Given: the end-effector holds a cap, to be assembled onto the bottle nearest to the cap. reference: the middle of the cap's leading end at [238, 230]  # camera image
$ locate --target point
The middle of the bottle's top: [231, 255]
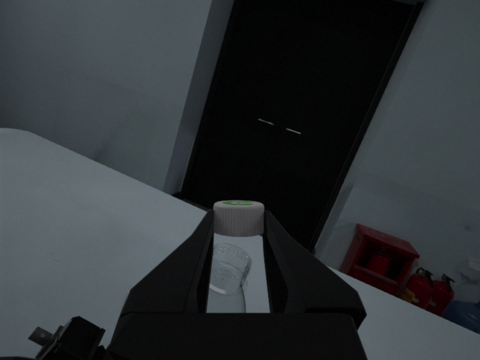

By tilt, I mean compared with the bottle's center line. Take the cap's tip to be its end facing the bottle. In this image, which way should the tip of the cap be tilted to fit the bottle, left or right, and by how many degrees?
Left, 18 degrees
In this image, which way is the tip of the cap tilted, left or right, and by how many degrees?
Right, 18 degrees
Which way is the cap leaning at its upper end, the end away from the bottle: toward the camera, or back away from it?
Back away from it
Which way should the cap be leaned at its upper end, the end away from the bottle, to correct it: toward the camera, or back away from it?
Toward the camera
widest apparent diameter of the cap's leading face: 51 px
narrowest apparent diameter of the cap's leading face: 12 px
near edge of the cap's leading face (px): [234, 236]
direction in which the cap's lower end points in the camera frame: [-0.02, 1.00, 0.03]
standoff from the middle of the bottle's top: 17.6 mm
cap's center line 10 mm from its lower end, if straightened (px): [243, 216]
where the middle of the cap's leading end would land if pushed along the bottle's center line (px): [229, 254]
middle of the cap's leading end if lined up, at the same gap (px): [239, 230]
